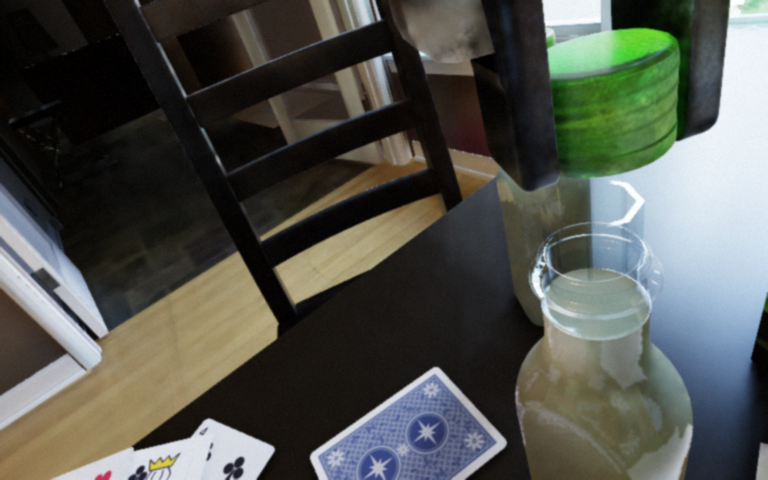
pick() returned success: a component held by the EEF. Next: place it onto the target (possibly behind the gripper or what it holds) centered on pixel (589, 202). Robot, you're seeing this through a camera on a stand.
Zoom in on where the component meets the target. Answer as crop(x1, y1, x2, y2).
crop(450, 40, 760, 350)
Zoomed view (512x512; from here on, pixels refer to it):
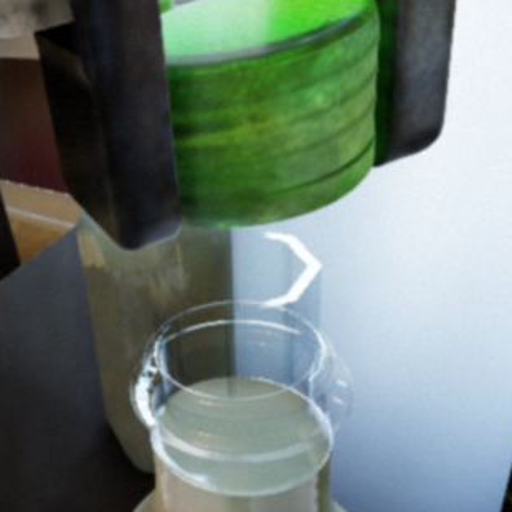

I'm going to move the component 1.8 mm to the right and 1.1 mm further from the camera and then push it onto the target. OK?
No. That move goes the wrong way. Move the component 1.8 mm to the left and 1.1 mm further from the camera. Then slide it straight on.

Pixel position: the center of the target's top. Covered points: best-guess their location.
(230, 269)

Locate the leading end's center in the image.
(243, 171)

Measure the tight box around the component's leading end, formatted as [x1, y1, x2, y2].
[130, 122, 373, 229]

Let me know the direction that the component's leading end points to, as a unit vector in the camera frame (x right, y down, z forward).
[0.30, 0.78, 0.54]

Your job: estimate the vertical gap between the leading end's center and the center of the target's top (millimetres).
14.5

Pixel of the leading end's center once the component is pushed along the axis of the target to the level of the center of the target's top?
(245, 272)

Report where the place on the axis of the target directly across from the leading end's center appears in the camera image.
(227, 169)

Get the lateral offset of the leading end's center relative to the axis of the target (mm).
2.0
